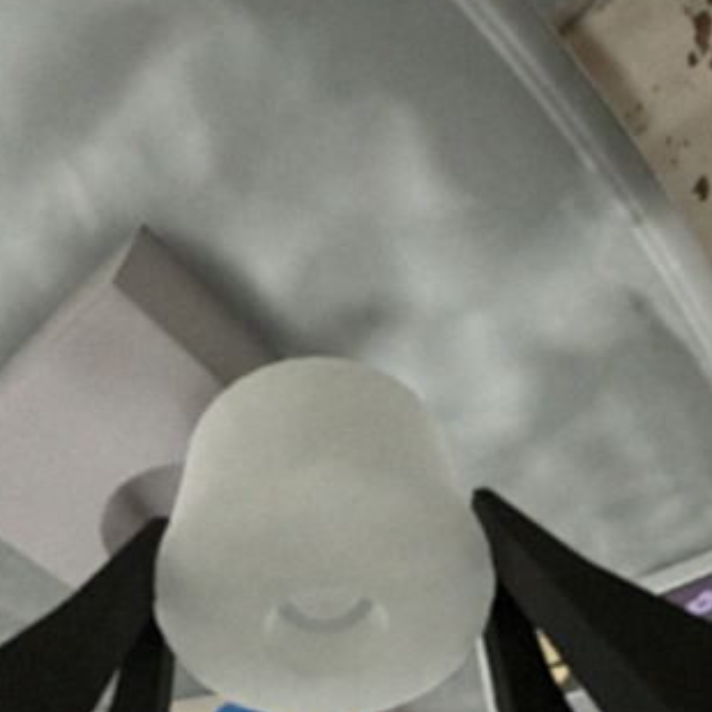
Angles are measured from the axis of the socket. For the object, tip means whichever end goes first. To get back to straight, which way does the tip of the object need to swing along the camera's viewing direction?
Toward the camera

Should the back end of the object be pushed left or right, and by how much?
Right, 2°

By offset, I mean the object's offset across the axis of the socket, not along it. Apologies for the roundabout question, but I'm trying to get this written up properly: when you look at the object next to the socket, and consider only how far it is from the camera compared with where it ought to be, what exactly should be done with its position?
Move it farther from the camera

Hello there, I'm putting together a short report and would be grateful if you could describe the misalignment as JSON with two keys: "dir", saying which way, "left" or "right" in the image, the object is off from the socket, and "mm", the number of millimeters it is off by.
{"dir": "right", "mm": 27}

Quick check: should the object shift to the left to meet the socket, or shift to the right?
It should shift to the left.

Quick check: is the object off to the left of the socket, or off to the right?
It's off to the right.
